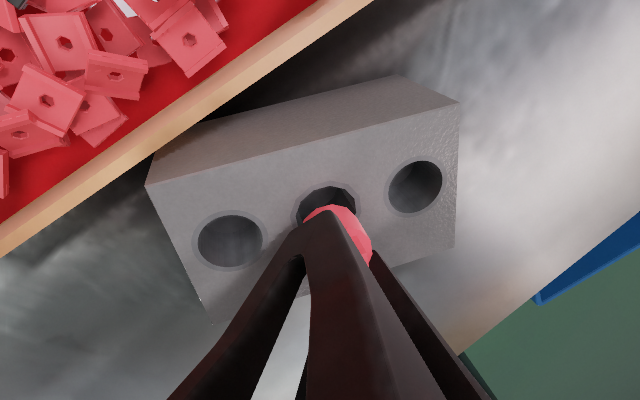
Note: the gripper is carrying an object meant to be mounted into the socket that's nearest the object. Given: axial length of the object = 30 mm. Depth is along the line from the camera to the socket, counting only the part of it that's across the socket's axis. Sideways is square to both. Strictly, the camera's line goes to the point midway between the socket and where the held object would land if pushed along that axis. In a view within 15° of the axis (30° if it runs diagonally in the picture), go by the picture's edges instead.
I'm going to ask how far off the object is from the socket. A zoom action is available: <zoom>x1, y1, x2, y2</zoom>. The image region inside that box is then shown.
<zoom>240, 160, 390, 310</zoom>
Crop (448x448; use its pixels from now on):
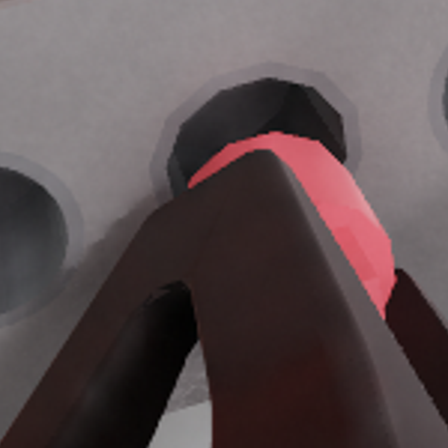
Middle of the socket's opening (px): [258, 161]
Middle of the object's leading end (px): [264, 208]
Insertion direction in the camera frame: [-0.26, -0.48, 0.84]
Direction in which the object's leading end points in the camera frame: [-0.21, -0.43, 0.88]
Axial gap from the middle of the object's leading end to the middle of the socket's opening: 2.0 mm
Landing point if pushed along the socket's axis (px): [259, 197]
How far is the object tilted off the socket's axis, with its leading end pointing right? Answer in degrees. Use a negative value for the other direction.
1
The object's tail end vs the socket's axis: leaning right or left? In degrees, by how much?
Left, 1°
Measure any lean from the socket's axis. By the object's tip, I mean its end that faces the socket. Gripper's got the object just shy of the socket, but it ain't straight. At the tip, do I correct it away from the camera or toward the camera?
Toward
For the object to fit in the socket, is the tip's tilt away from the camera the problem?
Yes
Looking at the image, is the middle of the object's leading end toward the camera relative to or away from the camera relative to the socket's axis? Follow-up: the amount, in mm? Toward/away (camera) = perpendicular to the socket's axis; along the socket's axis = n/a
Away, 3.9 mm
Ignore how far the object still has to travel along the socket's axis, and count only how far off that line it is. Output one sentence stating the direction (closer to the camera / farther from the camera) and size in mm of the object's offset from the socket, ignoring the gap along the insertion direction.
The object is 3.9 mm farther from the camera.
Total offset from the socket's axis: 4.2 mm
